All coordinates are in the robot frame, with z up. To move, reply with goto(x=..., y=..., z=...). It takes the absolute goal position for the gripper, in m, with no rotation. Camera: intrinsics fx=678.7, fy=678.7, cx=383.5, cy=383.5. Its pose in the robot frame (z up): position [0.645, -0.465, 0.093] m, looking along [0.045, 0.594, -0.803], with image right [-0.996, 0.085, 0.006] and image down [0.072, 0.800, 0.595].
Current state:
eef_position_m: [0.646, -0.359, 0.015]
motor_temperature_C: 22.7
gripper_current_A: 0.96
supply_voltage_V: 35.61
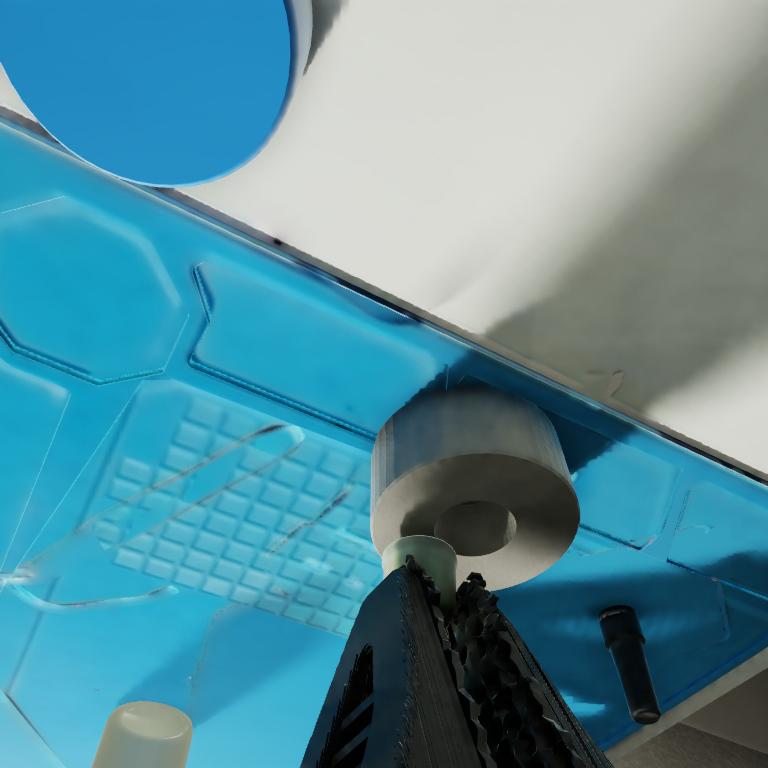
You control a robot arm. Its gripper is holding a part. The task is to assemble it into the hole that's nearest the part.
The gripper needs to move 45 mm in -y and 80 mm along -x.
goto(x=0.566, y=-0.404, z=0.015)
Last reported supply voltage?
35.61 V
